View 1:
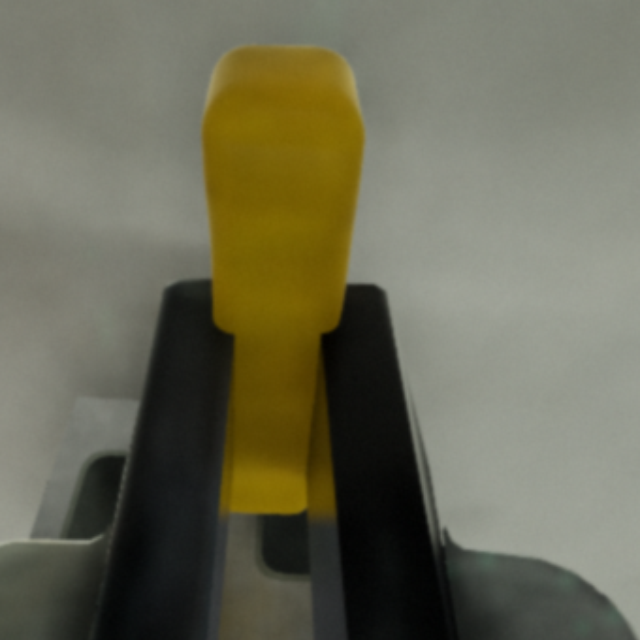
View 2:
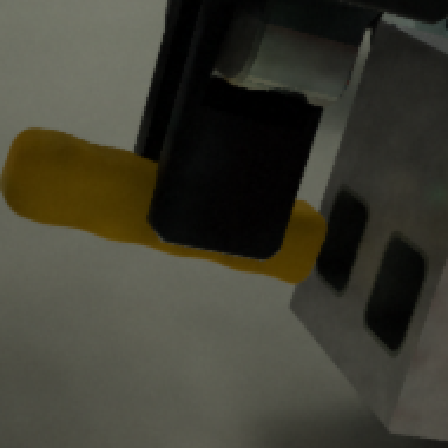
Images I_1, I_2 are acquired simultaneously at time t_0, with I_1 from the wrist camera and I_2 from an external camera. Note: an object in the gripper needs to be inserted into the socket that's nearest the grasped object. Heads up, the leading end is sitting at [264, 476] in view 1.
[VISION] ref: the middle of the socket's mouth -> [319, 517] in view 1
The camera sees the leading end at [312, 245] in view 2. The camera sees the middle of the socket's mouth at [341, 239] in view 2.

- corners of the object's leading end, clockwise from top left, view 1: [228, 434], [306, 439], [305, 522], [219, 517]
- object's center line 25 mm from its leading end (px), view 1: [270, 335]
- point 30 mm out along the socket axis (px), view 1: [345, 350]
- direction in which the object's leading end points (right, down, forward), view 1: [-0.03, 0.73, 0.68]
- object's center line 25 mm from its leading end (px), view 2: [175, 209]
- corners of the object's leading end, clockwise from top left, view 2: [314, 203], [335, 224], [310, 288], [290, 266]
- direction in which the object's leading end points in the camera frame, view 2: [0.88, 0.23, 0.41]
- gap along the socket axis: 8.2 mm
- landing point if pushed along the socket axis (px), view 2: [356, 254]
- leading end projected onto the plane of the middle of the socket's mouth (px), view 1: [262, 515]

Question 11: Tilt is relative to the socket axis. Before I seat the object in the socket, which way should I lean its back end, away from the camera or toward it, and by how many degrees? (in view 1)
Away from the camera, by 4 degrees.

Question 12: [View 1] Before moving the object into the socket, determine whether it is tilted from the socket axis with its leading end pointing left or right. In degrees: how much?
0°

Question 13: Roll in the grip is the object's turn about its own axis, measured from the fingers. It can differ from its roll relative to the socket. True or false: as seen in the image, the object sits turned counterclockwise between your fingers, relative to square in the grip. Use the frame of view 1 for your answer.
False

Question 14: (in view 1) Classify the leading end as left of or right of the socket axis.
left

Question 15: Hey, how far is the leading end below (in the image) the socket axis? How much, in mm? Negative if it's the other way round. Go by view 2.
1.9
